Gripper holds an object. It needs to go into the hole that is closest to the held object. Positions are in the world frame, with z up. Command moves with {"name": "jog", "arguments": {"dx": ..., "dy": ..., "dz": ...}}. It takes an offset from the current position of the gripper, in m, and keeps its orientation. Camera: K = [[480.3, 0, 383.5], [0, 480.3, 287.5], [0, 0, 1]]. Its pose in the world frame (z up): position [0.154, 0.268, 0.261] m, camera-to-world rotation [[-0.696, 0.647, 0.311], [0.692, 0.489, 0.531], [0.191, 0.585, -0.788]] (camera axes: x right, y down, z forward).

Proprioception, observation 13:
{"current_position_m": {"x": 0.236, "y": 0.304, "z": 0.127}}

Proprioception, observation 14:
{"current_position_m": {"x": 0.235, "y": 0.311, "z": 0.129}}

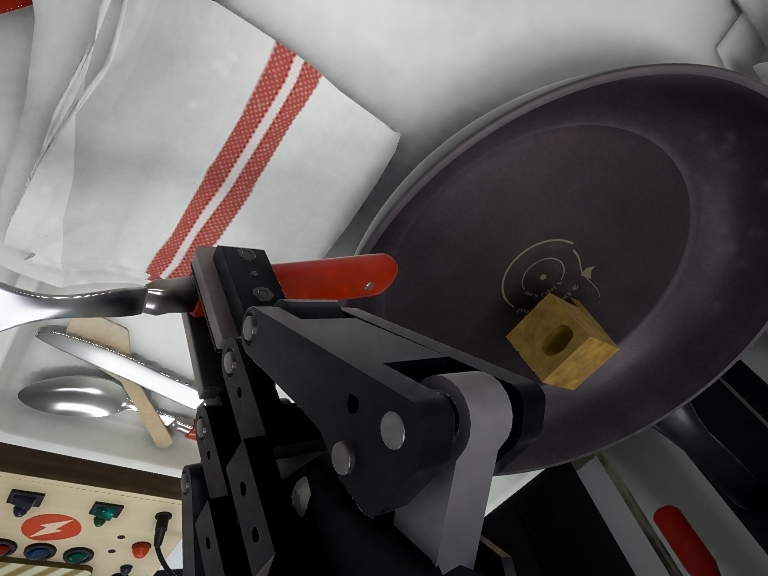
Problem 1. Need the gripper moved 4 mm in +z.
{"name": "jog", "arguments": {"dx": 0.000, "dy": 0.000, "dz": 0.004}}
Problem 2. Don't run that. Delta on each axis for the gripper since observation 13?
{"x": -0.001, "y": 0.007, "z": 0.002}
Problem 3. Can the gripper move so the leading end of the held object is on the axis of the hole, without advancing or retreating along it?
{"name": "jog", "arguments": {"dx": 0.001, "dy": 0.001, "dz": 0.002}}
